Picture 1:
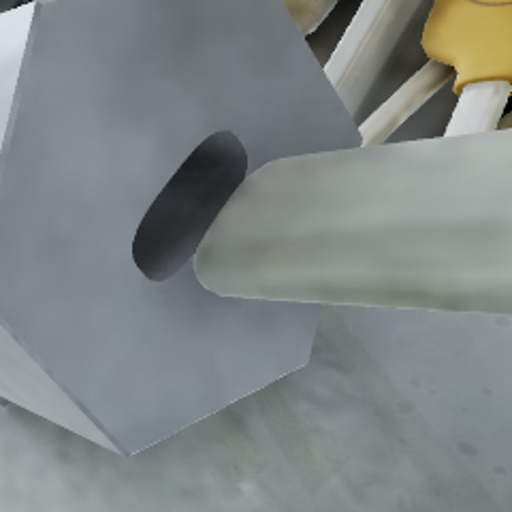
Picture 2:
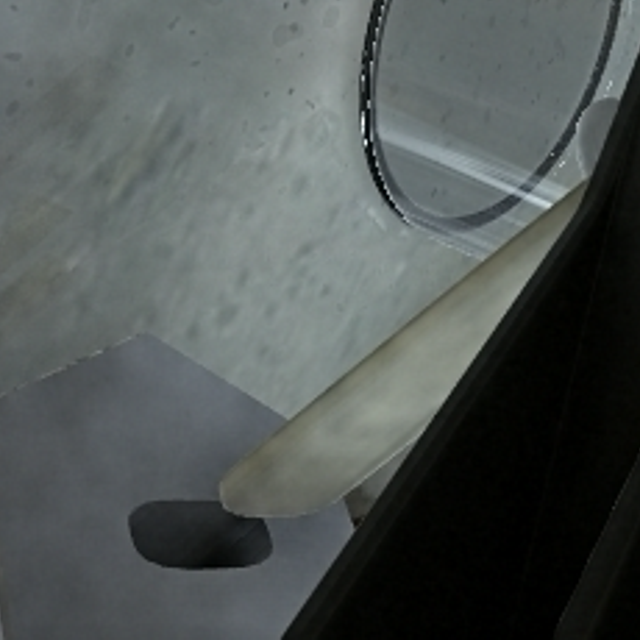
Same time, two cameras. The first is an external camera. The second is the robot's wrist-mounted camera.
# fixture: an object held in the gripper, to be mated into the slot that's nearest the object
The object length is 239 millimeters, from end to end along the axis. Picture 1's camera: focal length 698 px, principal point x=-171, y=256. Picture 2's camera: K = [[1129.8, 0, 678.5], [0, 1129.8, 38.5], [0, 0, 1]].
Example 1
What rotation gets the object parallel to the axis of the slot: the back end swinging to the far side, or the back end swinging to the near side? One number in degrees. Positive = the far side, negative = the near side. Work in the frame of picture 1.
1
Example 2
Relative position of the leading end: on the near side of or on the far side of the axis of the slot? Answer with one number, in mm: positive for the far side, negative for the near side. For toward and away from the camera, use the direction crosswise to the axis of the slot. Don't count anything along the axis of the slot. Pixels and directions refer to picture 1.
-2.5
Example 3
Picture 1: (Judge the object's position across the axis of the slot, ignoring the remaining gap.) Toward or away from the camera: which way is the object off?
Toward the camera
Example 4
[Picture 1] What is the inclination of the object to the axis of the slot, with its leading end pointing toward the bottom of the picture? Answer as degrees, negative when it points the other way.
5
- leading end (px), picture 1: x=229, y=226
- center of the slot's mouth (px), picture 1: x=191, y=205
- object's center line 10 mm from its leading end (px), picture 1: x=319, y=223
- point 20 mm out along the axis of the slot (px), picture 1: x=368, y=212
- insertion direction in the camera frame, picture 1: [-0.35, -0.10, 0.93]
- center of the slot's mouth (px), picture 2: x=204, y=533
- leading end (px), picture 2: x=267, y=500
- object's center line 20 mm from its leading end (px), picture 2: x=376, y=411
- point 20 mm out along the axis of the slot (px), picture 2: x=316, y=433
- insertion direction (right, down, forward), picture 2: [-0.73, 0.67, 0.13]
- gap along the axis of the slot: 7.5 mm
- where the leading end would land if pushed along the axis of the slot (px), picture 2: x=226, y=537
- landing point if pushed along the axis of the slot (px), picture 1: x=174, y=222
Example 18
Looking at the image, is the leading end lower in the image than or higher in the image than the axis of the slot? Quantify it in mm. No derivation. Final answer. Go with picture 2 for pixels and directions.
lower, 2.1 mm
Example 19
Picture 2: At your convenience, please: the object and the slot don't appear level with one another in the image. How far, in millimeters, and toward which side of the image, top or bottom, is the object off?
Toward the bottom, 2.1 mm
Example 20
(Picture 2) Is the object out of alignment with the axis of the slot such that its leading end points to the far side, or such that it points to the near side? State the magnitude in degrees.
far side, 5°
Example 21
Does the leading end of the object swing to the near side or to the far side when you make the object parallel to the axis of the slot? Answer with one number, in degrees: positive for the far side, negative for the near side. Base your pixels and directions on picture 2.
-5
